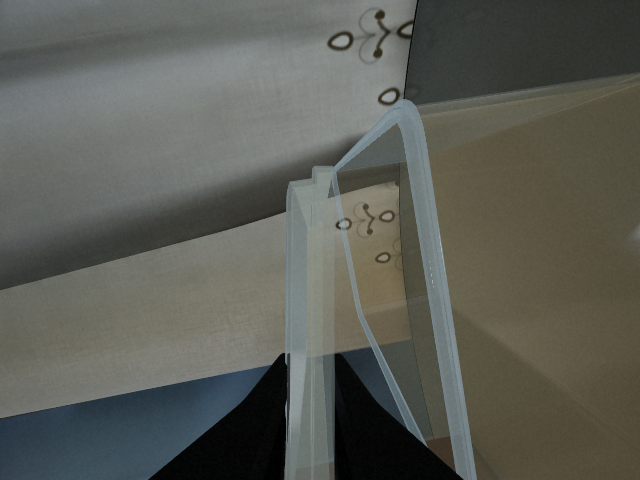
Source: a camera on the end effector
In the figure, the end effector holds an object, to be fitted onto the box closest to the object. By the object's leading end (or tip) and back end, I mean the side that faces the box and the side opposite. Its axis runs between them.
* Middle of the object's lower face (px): x=325, y=307
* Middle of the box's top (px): x=365, y=271
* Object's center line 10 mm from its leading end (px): x=306, y=307
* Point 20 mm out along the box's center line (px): x=322, y=280
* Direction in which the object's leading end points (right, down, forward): [1.00, 0.00, 0.01]
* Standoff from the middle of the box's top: 21.0 mm
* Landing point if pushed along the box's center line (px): x=364, y=299
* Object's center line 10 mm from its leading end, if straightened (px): x=307, y=311
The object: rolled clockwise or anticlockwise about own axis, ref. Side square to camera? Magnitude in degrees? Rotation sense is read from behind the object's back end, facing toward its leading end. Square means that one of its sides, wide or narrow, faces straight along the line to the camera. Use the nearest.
Clockwise, 8.7 degrees
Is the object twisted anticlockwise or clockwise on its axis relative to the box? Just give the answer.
Anticlockwise
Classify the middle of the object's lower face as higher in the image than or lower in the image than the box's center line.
Lower
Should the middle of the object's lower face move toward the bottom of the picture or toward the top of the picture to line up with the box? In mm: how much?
Up, 12.9 mm
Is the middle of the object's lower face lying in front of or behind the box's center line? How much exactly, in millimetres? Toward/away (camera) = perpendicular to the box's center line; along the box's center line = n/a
Hard to tell from this view: probably between 28.0 mm behind and 42.0 mm behind. I'd look again from closer, or from another side.
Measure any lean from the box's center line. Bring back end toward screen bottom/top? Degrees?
Toward screen bottom, 11.5°
